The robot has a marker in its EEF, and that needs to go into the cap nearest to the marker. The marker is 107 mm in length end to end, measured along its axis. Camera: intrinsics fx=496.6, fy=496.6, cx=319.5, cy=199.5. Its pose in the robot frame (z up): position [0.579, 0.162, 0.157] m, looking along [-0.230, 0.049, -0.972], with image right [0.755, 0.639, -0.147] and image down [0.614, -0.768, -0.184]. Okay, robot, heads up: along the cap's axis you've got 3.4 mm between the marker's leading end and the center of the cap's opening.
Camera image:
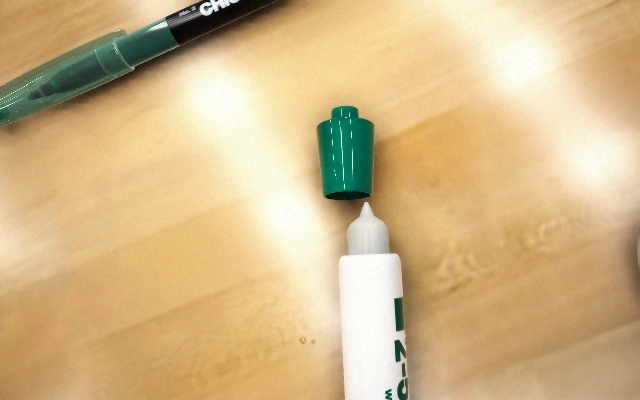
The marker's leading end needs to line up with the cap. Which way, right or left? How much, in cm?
Left, 0.5 cm

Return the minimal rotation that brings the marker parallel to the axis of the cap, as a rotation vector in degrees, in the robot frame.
[-3, -2, -1]

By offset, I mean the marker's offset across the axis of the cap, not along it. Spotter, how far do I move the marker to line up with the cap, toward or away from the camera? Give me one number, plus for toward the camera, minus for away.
-6 mm

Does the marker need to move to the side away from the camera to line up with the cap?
Yes

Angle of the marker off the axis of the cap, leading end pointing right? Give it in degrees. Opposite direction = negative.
-1

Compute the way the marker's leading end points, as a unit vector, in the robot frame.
[-0.67, 0.74, 0.07]

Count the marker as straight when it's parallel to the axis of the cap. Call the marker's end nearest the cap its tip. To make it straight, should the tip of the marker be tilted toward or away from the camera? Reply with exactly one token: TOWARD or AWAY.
AWAY

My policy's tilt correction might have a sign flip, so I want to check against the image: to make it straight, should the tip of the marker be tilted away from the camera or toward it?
The tip should be tilted away from the camera.
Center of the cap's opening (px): x=347, y=195
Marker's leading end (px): x=366, y=202
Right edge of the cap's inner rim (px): x=370, y=194
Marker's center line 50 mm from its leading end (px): x=376, y=382
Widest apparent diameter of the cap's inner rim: 45 px
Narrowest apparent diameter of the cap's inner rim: 9 px
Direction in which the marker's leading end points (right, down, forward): [-0.04, -0.99, 0.13]
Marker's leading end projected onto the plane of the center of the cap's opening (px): x=365, y=191
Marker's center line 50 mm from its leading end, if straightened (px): x=373, y=384
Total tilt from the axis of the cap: 4°
